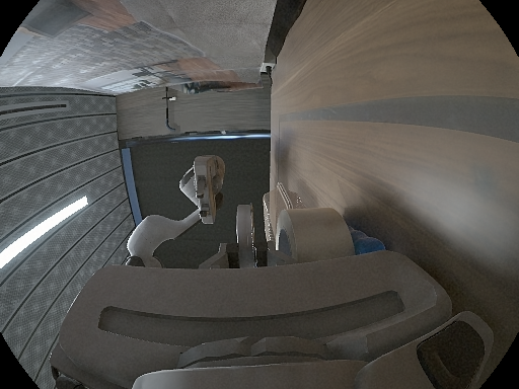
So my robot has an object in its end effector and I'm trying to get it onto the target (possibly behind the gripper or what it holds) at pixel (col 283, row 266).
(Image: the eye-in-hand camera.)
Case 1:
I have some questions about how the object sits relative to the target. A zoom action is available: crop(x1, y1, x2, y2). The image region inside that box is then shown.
crop(180, 89, 480, 389)
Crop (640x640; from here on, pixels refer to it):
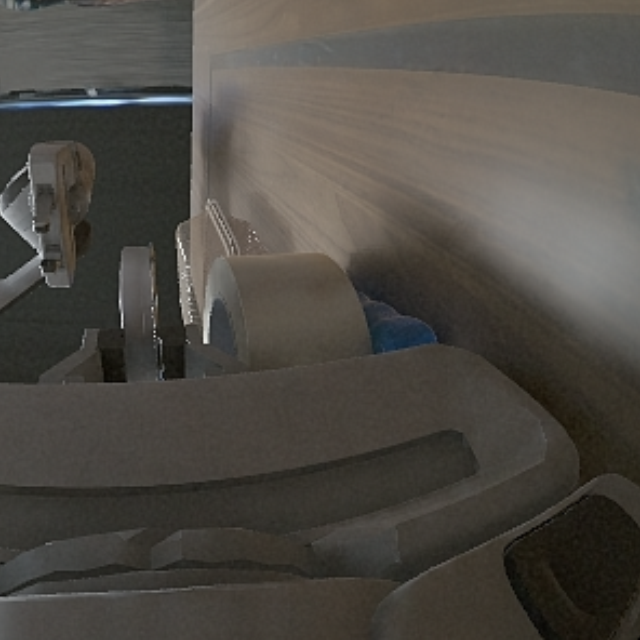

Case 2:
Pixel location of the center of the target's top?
(220, 378)

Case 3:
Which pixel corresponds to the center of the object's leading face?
(157, 334)

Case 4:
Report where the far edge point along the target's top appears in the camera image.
(203, 374)

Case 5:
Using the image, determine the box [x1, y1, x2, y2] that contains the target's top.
[202, 256, 249, 498]

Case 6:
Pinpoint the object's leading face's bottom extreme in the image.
(162, 426)

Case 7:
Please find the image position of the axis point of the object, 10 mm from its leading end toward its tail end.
(135, 335)

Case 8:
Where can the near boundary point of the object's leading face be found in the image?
(160, 328)

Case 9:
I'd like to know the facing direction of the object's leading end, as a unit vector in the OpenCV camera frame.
[1.00, -0.04, 0.07]

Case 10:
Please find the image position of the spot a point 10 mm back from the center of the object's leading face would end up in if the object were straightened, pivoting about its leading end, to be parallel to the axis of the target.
(135, 335)

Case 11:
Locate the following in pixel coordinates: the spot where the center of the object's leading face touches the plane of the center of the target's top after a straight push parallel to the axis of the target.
(218, 331)

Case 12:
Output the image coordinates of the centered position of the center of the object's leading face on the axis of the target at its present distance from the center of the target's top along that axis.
(159, 381)
